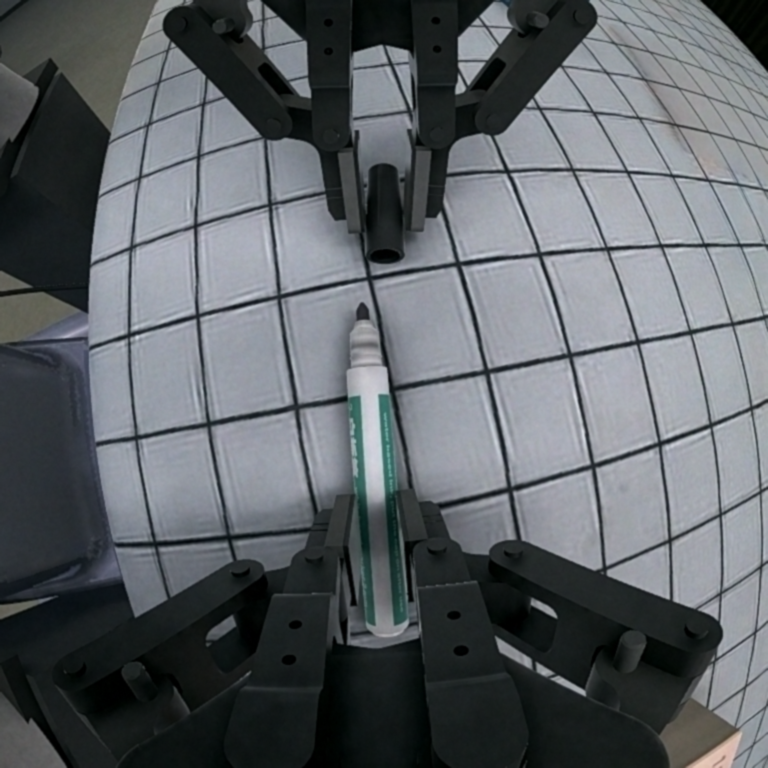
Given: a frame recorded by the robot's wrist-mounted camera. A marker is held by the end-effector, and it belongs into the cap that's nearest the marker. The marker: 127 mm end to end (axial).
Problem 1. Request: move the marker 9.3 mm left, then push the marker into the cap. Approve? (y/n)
No. That move goes the wrong way. Tilt the marker's tail end 3° left, pivoting on its leading end. Shift the marker 9.3 mm right. Then guide it straight in.
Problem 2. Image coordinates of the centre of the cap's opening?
(385, 256)
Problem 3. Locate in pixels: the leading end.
(362, 302)
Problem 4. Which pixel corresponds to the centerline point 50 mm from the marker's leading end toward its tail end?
(371, 435)
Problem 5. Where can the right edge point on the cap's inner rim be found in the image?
(400, 256)
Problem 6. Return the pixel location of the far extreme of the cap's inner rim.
(384, 262)
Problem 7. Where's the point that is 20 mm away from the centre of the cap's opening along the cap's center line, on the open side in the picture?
(386, 302)
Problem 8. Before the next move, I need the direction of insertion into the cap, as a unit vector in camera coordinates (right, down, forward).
[-0.02, -0.99, 0.14]
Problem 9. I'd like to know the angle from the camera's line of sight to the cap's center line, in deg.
63°
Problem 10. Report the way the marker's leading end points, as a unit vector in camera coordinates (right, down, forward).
[-0.08, -0.99, 0.13]
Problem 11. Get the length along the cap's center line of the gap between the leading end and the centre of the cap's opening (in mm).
19.9 mm
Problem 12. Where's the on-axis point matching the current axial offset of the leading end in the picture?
(386, 302)
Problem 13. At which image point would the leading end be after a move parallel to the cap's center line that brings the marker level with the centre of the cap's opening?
(361, 255)
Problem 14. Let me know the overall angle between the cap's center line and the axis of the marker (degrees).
3°
